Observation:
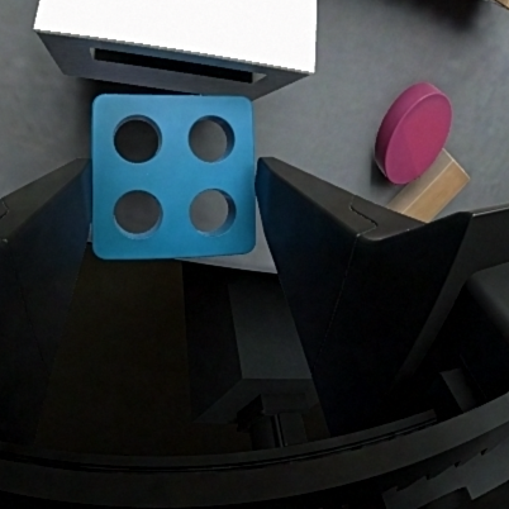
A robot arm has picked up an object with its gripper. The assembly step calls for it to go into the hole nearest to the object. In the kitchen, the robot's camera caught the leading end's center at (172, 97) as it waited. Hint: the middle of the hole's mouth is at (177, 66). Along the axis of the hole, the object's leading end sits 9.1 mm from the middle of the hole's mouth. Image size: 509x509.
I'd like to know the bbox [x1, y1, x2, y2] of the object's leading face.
[94, 93, 250, 101]

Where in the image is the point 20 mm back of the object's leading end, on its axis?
(173, 169)

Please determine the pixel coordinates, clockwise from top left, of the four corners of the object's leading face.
(94, 93), (250, 95), (241, 101), (96, 99)

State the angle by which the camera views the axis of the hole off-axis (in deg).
76.1

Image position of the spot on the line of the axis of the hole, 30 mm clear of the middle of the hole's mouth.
(163, 171)

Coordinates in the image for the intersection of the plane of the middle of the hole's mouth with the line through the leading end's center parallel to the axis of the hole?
(176, 66)

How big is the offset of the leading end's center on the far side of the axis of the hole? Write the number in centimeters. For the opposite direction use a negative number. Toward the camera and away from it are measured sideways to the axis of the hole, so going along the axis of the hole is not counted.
0.02

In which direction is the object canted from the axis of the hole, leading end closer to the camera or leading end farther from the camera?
farther

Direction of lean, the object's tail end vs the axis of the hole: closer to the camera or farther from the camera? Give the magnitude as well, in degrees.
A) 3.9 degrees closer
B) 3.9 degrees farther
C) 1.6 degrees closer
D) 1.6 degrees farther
C

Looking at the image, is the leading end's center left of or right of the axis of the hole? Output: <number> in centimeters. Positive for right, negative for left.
-0.02

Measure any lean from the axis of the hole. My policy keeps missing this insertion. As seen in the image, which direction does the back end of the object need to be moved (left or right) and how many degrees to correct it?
Left, 7.7 degrees

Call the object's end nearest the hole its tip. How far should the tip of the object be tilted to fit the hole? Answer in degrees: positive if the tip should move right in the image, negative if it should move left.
+7.7°

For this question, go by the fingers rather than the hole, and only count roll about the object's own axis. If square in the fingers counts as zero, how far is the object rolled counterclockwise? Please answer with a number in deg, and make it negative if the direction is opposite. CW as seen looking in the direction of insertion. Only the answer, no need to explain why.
-6.4
